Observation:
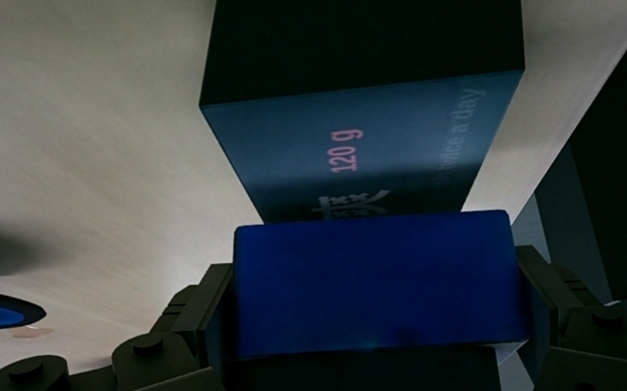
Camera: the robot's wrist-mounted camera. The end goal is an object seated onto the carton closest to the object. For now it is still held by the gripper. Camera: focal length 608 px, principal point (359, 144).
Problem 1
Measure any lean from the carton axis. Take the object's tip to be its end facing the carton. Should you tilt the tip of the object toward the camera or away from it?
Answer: toward

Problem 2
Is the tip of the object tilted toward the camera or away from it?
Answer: away

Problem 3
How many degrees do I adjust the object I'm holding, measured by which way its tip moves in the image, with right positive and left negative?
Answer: -3°

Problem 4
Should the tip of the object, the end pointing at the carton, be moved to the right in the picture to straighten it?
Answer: No

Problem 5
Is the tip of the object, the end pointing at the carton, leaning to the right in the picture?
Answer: Yes
